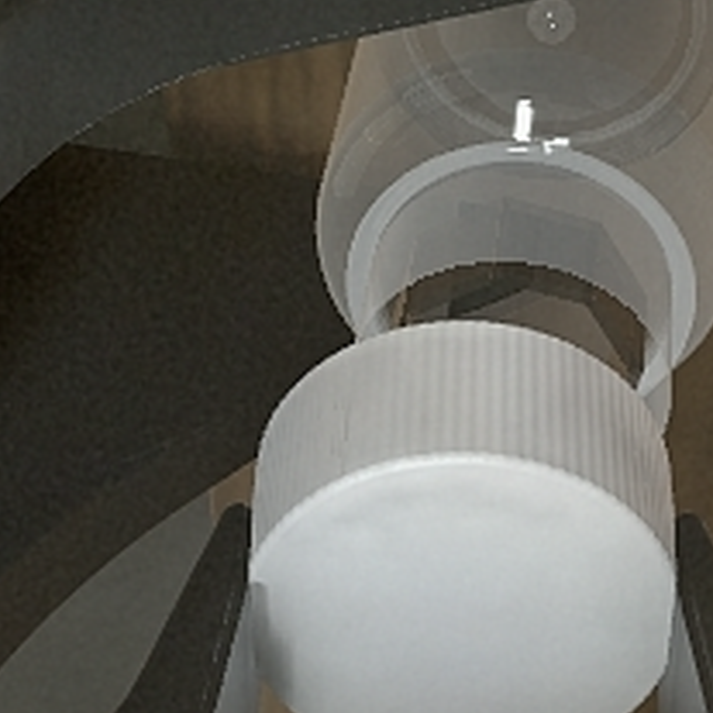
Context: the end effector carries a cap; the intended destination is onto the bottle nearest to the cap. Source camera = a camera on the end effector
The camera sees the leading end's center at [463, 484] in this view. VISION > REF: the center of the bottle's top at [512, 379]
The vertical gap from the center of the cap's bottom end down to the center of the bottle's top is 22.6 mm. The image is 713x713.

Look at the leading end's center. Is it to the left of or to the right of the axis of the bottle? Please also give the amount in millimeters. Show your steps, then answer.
Leading end at [463, 484], bottle at [512, 379]
Gap along the axis ≈ 22.6 mm
Pushed straight on, it lands at [482, 334]
Its miss has a component of 34.8 px to the left
Scale that way ≈ 10.15 px/mm
Offset = 34.8 / 10.15 = 3.4 mm
=> left, 3.4 mm
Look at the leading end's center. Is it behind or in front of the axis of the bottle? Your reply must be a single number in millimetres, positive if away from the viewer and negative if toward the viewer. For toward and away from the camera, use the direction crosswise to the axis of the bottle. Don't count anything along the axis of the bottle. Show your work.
Leading end at [463, 484], bottle at [512, 379]
Gap along the axis ≈ 22.6 mm
Pushed straight on, it lands at [482, 334]
Its miss has a component of 41.0 px toward the viewer
Scale that way ≈ 8.05 px/mm
Offset = 41.0 / 8.05 = 5.1 mm
=> -5.1
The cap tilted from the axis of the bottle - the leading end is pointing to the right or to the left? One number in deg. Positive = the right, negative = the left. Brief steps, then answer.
Leading end at [463, 484]
10 mm back along its center line: [463, 561]
If it were straight, that would be at [454, 560]
The difference has a component of 8.5 px to the right
At about 11.61 px/mm, that's 8.5 / 11.61 = 0.7 mm
Its rear end leans asin(0.7 / 10) = 4° that way, so its leading end points to the left
=> -4
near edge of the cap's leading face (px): [480, 319]
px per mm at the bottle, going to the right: 10.1
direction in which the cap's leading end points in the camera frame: [-0.02, -0.64, 0.77]
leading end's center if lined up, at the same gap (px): [496, 530]
